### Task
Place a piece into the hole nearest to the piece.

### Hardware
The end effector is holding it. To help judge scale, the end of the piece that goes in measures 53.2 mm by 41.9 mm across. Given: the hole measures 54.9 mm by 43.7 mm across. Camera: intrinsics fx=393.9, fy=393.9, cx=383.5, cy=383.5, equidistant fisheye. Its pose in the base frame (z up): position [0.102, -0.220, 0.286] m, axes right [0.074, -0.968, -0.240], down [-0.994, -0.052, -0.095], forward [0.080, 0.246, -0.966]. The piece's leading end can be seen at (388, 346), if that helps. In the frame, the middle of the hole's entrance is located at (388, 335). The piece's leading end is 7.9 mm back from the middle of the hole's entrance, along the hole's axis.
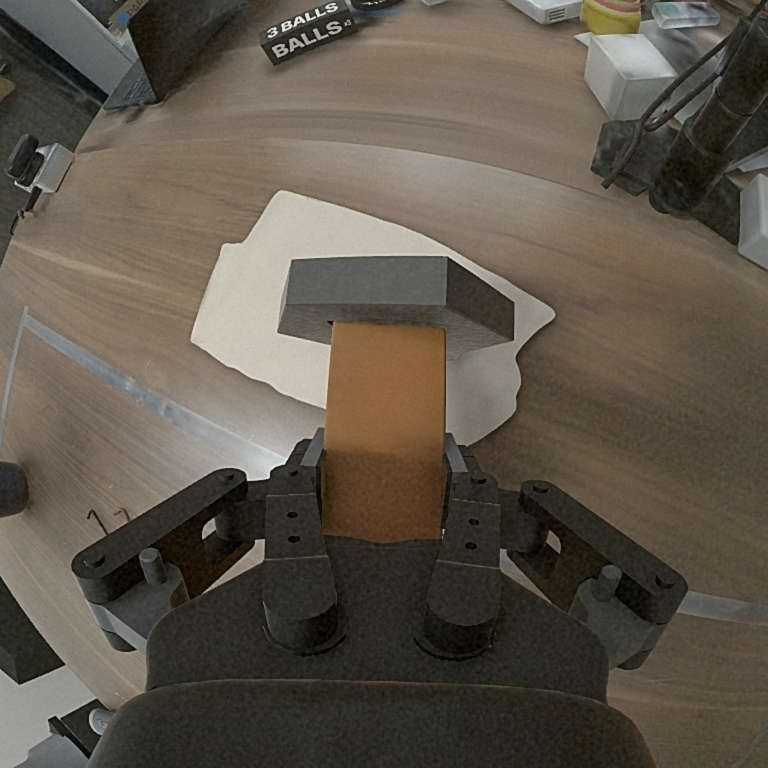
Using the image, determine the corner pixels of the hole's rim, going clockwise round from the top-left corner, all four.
(325, 320), (429, 323), (438, 348), (359, 345)

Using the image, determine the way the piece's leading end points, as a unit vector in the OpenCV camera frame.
[0.07, -0.97, 0.24]

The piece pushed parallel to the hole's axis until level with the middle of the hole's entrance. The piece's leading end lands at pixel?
(389, 328)

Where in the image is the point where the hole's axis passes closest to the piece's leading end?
(387, 352)

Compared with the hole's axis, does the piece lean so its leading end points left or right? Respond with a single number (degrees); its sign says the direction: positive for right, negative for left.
0

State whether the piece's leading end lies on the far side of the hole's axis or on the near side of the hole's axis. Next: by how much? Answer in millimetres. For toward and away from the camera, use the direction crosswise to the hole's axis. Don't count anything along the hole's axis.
Can't tell exactly from this view: probably between 19.0 mm to the near side and 9.0 mm to the near side. I'd look again from closer, or from another side.

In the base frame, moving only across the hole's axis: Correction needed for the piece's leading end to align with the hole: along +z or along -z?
-z

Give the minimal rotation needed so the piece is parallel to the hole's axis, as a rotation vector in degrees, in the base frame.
[0, -9, -2]

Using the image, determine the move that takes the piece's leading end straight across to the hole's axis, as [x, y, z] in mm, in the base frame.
[0.0, 4.3, -16.3]

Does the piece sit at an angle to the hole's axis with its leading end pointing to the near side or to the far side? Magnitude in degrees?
far side, 9°

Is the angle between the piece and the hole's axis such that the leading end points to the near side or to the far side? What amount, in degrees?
far side, 9°

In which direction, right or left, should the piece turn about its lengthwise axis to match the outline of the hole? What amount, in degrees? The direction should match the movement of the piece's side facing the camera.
left, 11°

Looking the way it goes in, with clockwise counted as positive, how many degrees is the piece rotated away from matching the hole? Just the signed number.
+11

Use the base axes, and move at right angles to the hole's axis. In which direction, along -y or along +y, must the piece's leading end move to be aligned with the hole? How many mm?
+y, 4.3 mm
